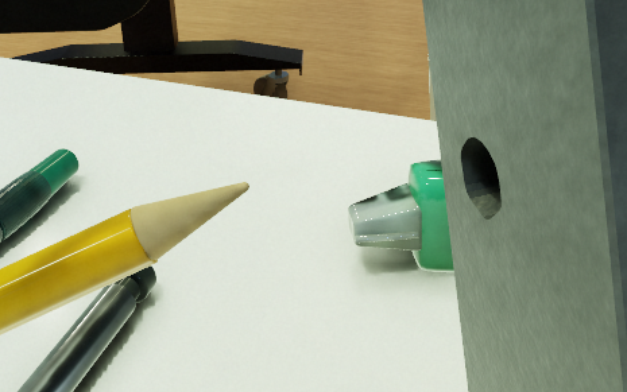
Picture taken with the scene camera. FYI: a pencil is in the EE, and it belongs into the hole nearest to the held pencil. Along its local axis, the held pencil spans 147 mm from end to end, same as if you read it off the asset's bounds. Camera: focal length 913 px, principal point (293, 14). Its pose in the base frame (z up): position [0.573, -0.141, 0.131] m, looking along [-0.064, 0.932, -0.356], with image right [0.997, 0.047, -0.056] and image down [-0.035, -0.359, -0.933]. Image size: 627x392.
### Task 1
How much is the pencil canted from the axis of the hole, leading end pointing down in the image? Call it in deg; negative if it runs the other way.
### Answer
-13
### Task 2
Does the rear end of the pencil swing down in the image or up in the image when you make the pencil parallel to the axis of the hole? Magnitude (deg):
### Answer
Up, 13°
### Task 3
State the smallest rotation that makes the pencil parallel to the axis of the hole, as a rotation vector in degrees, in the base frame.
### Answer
[-7, 20, 9]
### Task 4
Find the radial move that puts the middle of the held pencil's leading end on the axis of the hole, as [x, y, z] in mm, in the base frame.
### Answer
[1.9, -5.3, -2.4]
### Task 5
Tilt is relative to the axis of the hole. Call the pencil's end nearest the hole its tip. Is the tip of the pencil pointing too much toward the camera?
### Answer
Yes
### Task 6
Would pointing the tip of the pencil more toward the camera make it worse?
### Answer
Yes
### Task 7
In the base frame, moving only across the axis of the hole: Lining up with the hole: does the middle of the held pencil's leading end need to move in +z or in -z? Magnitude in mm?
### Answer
-z, 2.4 mm
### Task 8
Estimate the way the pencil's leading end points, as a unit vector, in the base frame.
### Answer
[0.92, 0.18, 0.36]
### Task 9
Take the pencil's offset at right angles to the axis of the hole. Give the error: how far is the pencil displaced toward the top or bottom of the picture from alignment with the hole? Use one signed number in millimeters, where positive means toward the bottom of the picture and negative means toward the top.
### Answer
-5.1 mm
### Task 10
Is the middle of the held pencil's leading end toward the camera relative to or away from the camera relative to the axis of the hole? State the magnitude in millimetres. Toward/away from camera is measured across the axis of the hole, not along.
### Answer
Away, 3.5 mm
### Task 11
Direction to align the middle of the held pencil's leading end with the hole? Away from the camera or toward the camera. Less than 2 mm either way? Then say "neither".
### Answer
Toward
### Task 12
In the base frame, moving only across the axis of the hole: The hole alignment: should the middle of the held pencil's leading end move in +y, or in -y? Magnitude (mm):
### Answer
-y, 5.3 mm
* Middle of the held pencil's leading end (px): (248, 184)
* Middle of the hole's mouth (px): (480, 178)
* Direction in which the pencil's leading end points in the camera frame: [0.90, -0.43, -0.02]
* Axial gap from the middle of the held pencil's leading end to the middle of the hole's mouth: 27.6 mm
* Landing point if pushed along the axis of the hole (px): (459, 140)
